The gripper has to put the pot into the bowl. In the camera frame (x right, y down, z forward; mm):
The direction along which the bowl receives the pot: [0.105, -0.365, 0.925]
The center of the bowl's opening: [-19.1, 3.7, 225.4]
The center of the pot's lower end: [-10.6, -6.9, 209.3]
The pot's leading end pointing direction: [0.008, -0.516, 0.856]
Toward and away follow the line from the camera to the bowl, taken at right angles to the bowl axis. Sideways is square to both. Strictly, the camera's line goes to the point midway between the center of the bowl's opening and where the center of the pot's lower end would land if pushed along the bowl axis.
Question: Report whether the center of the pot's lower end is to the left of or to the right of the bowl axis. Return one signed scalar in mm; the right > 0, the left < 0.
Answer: 2.1
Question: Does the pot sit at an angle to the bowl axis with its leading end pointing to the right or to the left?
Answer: left
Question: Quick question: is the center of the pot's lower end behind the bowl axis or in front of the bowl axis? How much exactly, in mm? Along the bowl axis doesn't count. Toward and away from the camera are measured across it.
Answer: in front, 18.4 mm
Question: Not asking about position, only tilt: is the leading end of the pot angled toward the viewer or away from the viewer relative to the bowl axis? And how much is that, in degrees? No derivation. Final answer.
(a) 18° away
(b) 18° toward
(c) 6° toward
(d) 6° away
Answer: c
